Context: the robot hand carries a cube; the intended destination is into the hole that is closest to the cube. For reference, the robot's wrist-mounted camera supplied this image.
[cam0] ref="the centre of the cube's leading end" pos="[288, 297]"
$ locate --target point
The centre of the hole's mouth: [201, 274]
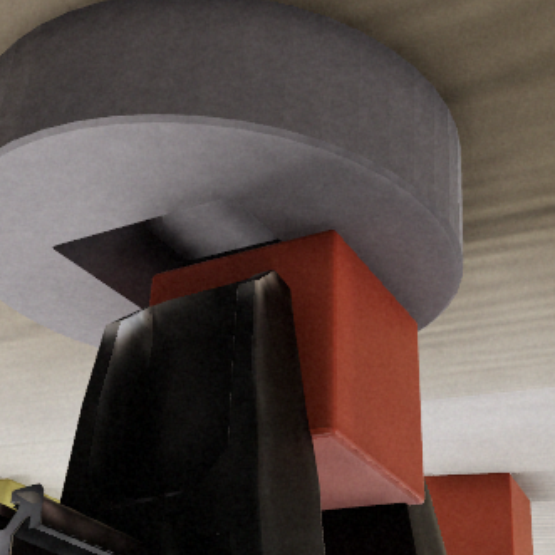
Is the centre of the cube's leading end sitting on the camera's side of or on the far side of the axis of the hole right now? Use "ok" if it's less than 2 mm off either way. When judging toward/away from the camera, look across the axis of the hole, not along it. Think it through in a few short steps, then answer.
Leading end at [288, 297], hole at [201, 274]
Gap along the axis ≈ 0.7 mm
Pushed straight in, it lands at [288, 293]
Its miss has a component of 10.8 px away from the camera
Scale that way ≈ 3.16 px/mm
Offset = 10.8 / 3.16 = 3.4 mm
Answer: Far side

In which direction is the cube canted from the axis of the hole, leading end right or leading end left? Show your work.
Leading end at [288, 297]
10 mm back along its center line: [286, 360]
If it were straight, that would be at [283, 360]
The difference has a component of 2.2 px right
At about 7.09 px/mm, that's 2.2 / 7.09 = 0.3 mm
Its back end leans asin(0.3 / 10) = 2° that way, so its leading end points left
Answer: Left

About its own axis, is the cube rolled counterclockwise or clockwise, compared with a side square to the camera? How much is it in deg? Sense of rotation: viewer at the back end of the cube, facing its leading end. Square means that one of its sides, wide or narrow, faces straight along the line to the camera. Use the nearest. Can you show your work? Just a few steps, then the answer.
Across its leading end, its midline runs from [204, 316] to [380, 277]
Square to the camera, that would run from [190, 294] to [387, 301]
So it's rolled about 29° counterclockwise
Answer: Counterclockwise, 29°

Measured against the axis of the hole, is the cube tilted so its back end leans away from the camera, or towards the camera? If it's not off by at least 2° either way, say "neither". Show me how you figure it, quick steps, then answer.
If it were straight, the cube would be seen about 63° from end-on
It's seen about 62° from end-on
Its back end leans 63 - 62 = 1° towards the camera, so its leading end points away from the camera
Answer: neither

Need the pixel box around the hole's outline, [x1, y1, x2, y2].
[50, 195, 347, 333]

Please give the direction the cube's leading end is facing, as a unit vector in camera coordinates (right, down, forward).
[0.07, -0.87, 0.49]

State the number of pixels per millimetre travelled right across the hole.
6.9

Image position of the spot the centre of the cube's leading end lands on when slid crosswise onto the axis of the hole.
[200, 278]
